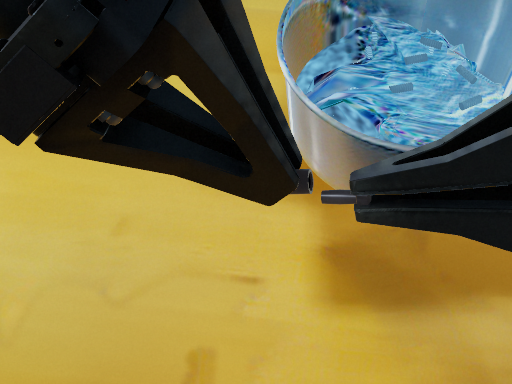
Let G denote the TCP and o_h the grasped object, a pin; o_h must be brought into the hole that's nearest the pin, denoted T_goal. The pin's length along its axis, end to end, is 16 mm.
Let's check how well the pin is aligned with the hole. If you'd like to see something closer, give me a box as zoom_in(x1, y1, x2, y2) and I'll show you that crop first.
zoom_in(300, 140, 400, 240)
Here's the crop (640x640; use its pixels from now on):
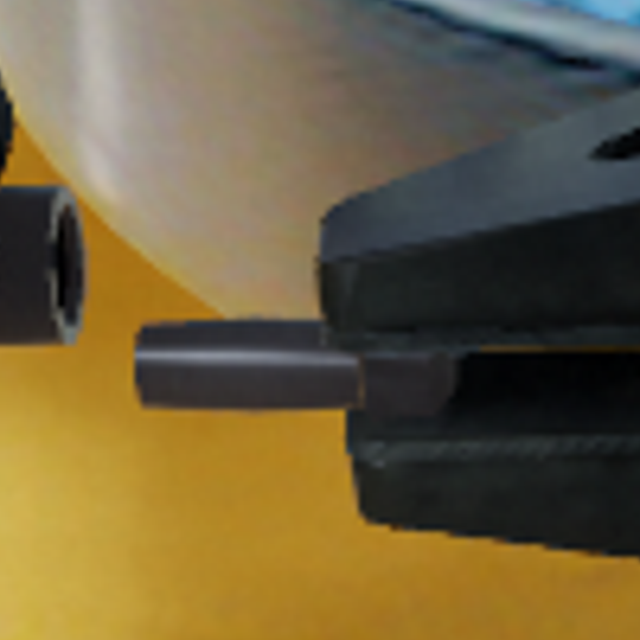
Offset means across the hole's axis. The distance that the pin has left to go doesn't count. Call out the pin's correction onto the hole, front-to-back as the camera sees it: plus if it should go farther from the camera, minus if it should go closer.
-2.4 mm
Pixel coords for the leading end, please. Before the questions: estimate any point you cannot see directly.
(145, 366)
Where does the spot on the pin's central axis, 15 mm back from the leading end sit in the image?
(424, 363)
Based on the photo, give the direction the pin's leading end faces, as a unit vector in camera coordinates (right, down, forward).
[-0.94, 0.01, 0.35]
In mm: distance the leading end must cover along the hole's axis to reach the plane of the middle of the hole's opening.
3.5 mm
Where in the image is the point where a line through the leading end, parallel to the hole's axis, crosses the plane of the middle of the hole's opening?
(81, 368)
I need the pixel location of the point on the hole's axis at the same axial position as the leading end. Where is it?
(133, 263)
